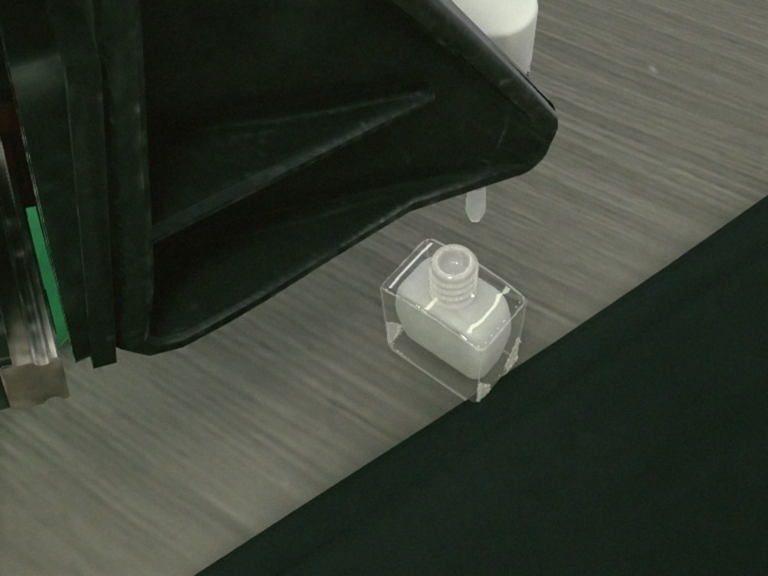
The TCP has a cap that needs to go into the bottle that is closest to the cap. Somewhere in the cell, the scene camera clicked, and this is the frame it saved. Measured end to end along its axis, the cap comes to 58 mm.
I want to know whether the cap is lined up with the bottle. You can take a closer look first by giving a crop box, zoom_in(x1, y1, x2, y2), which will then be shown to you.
zoom_in(400, 140, 540, 280)
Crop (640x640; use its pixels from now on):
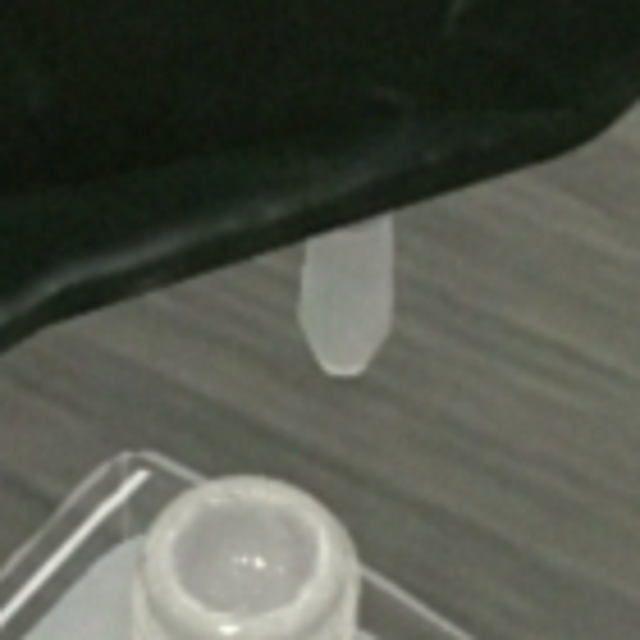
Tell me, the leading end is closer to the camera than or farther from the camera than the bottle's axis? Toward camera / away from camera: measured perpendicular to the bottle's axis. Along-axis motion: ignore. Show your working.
Leading end at x=342, y=358, bottle at x=245, y=552
Gap along the axis ≈ 18.3 mm
Pushed straight in, it lands at x=331, y=580
Its miss has a component of 25.0 px closer to the camera
Scale that way ≈ 15.96 px/mm
Offset = 25.0 / 15.96 = 1.6 mm
Answer: Closer
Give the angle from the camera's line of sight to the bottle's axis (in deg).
35°
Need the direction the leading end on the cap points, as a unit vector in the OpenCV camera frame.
[0.04, 0.55, 0.84]
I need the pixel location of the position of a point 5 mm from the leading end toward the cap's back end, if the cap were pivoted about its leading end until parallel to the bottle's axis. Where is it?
x=345, y=291
